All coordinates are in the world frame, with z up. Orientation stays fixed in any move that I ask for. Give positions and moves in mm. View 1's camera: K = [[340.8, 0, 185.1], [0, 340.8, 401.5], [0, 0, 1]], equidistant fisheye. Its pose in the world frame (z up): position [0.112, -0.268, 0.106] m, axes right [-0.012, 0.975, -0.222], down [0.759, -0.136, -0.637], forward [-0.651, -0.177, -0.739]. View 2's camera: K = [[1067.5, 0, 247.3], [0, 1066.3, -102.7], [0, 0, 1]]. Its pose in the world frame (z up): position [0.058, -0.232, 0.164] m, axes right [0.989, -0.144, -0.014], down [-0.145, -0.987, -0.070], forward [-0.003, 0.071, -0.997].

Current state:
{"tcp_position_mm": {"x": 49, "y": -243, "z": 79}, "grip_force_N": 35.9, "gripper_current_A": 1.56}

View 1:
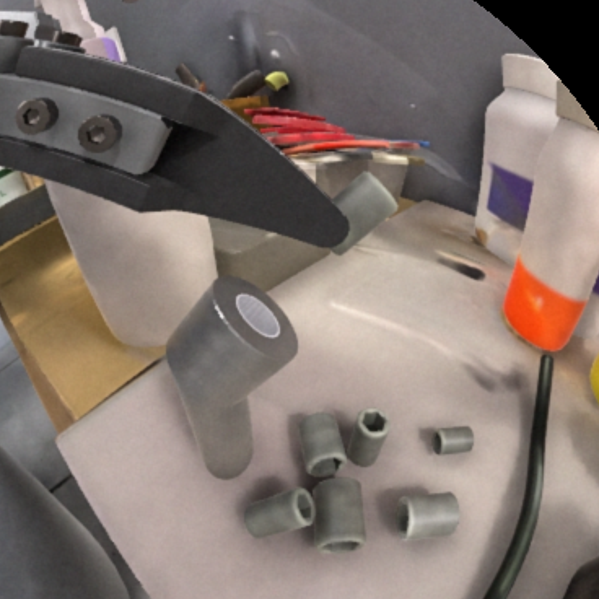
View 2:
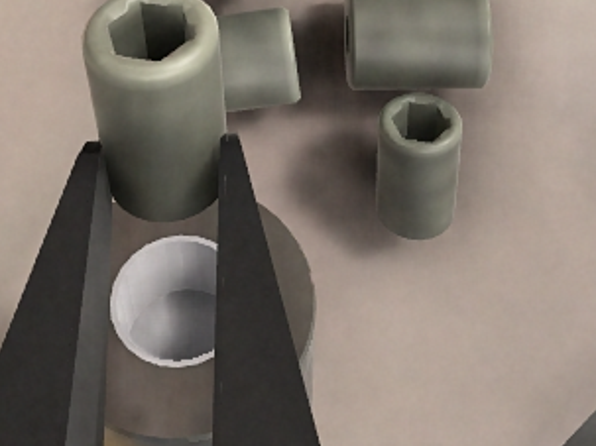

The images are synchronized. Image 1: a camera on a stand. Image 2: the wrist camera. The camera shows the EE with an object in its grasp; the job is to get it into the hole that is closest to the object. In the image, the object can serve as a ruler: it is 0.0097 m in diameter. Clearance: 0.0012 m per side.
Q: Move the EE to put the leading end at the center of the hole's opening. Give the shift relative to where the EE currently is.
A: {"x": -3, "y": -15, "z": -19}
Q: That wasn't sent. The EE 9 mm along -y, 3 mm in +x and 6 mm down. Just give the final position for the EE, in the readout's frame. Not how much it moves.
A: {"x": 52, "y": -252, "z": 73}
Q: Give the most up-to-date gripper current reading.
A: 1.56 A
